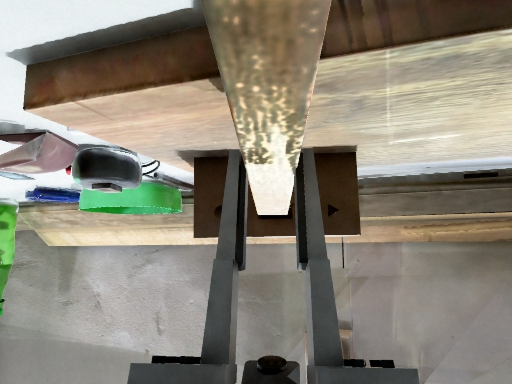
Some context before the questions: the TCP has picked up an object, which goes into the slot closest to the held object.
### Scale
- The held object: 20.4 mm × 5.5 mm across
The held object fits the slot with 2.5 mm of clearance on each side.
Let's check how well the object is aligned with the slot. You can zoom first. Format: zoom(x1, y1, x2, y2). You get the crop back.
zoom(220, 160, 320, 260)
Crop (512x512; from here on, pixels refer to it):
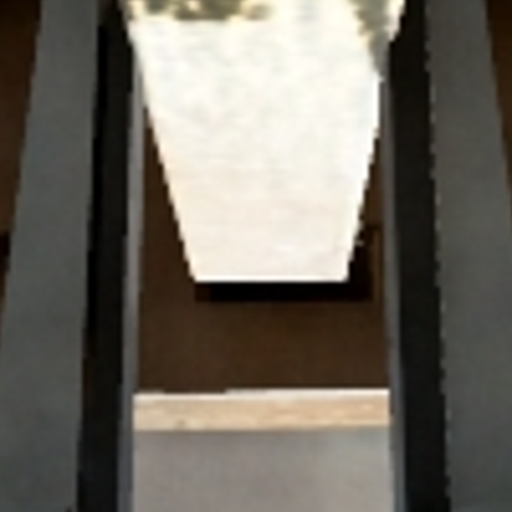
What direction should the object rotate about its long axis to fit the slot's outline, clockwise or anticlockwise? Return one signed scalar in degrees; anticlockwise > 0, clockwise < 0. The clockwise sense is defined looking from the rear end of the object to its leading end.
1
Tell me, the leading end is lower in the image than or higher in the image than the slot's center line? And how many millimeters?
Lower, 0.2 mm
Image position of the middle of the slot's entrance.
(286, 263)
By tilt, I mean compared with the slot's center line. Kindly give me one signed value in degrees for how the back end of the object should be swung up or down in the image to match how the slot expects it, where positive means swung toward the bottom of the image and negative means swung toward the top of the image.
+6°
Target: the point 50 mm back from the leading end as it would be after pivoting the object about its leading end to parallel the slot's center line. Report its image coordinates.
(257, 221)
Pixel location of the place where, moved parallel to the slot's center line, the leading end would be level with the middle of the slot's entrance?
(269, 264)
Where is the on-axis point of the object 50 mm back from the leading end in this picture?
(266, 175)
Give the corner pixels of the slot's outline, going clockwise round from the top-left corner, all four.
(193, 227), (378, 222), (381, 299), (194, 303)
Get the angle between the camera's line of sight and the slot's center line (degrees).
5°
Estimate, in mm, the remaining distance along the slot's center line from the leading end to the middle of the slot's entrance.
Can't tell exactly when looking along the axis: about 0 to 26 mm. A side view would settle it.
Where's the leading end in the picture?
(269, 261)
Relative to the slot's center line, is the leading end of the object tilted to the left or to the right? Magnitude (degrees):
Left, 1°
